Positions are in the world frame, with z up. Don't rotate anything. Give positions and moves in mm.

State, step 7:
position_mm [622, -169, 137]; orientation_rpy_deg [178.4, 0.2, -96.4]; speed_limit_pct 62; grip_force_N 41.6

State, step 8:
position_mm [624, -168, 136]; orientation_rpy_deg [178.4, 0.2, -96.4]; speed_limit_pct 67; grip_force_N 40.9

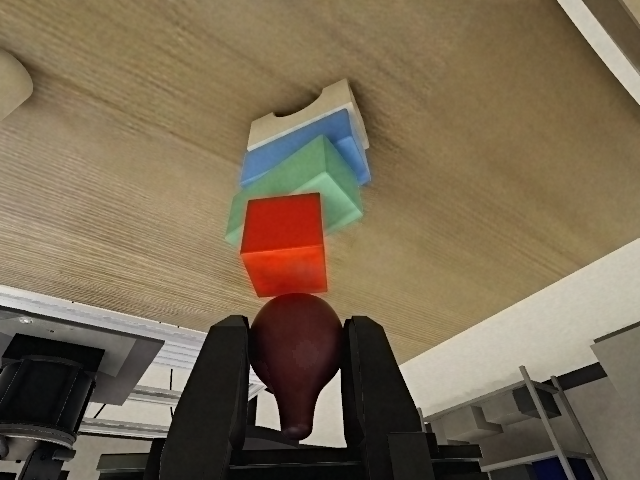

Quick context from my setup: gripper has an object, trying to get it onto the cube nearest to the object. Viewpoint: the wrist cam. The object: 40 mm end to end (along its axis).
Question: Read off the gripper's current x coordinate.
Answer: 624 mm
